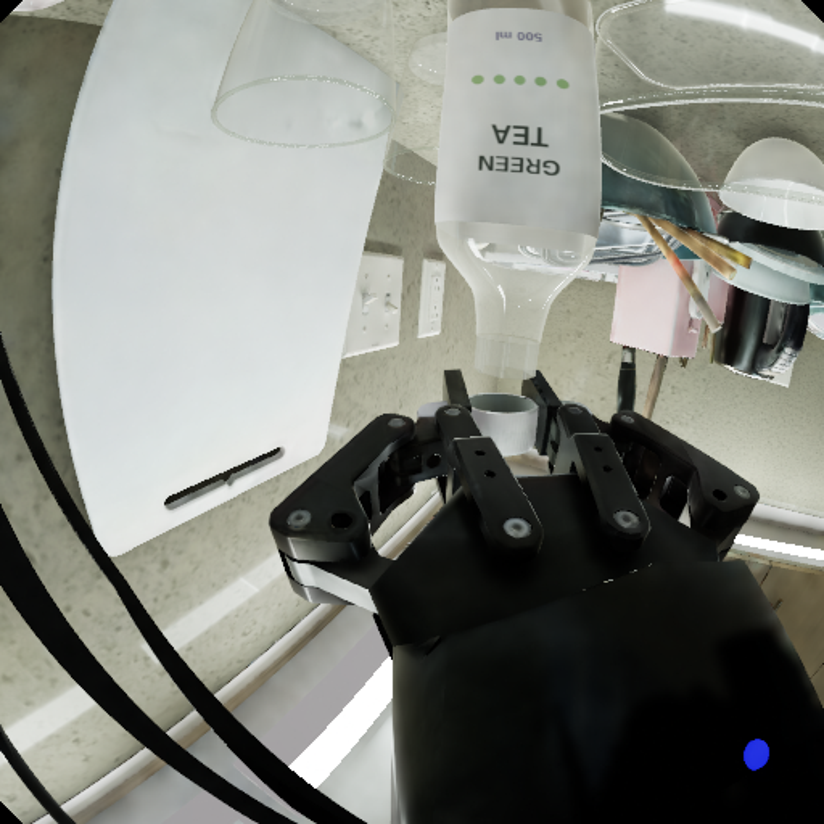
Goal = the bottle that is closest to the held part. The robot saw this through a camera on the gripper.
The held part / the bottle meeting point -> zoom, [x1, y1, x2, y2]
[380, 340, 550, 510]
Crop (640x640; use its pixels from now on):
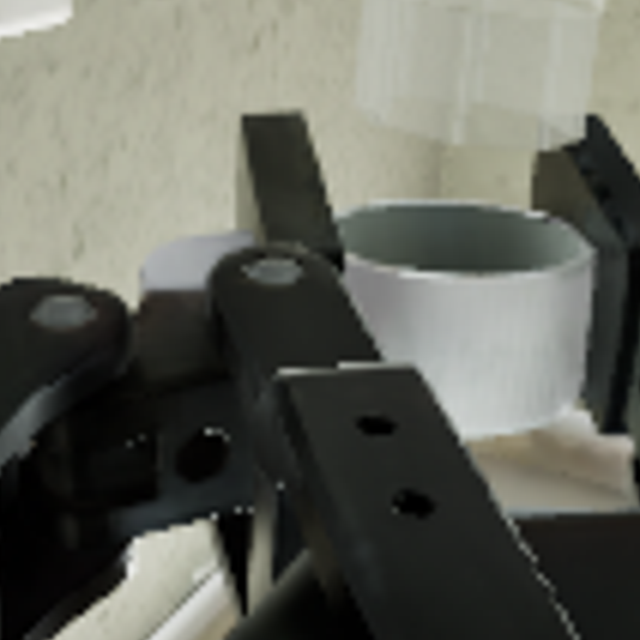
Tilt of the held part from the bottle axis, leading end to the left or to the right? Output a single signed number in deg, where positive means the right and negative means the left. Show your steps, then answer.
Leading end at (453, 236)
10 mm back along its center line: (447, 325)
If it were straight, that would be at (440, 325)
The difference has a component of 7.1 px to the right
At about 9.26 px/mm, that's 7.1 / 9.26 = 0.8 mm
Its rear end leans asin(0.8 / 10) = 5° that way, so its leading end points to the left
=> -5
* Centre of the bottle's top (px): (467, 121)
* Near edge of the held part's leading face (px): (446, 280)
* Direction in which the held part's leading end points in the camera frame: [-0.01, -0.95, -0.31]
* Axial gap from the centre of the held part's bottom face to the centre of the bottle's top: 11.1 mm
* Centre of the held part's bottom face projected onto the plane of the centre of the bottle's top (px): (466, 133)
